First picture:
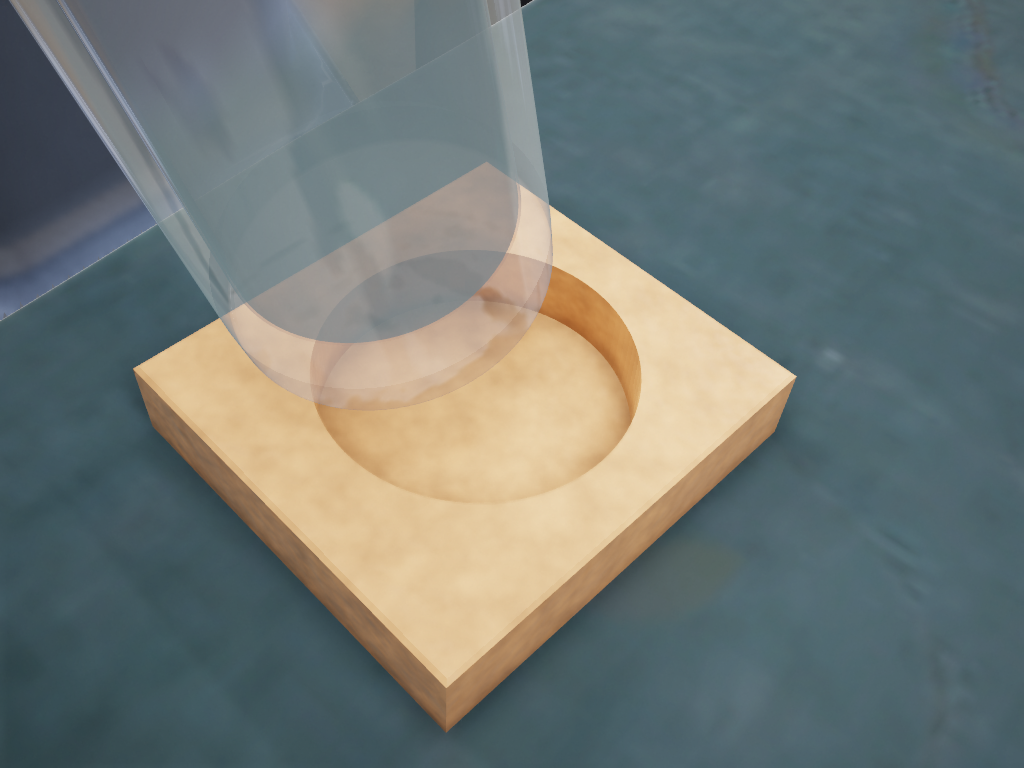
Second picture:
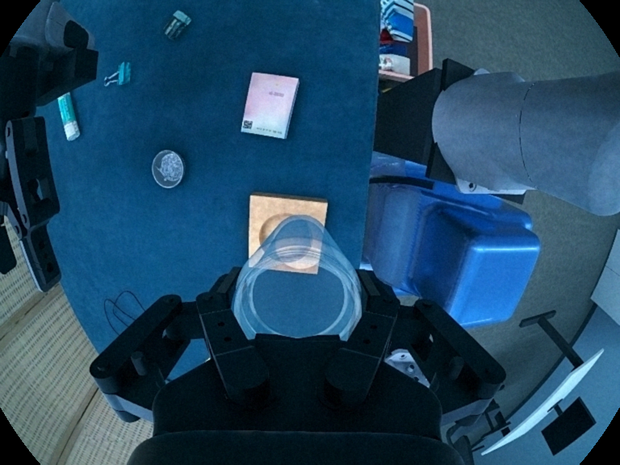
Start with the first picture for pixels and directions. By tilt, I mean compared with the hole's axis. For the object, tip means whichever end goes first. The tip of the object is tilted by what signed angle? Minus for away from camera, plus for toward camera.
-10°

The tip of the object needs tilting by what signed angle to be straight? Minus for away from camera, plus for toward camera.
+10°

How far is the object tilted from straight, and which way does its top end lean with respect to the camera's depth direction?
10 degrees, top end toward the camera

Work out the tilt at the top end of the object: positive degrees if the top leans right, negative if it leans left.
-10°

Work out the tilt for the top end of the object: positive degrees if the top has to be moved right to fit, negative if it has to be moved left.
+10°

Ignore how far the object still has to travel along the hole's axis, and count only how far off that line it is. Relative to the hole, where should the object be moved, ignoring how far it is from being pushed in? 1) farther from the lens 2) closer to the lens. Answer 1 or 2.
2

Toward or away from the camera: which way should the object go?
Toward the camera

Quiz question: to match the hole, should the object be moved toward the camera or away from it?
Toward it

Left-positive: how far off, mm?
18 mm

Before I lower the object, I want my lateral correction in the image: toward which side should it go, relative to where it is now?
The right.
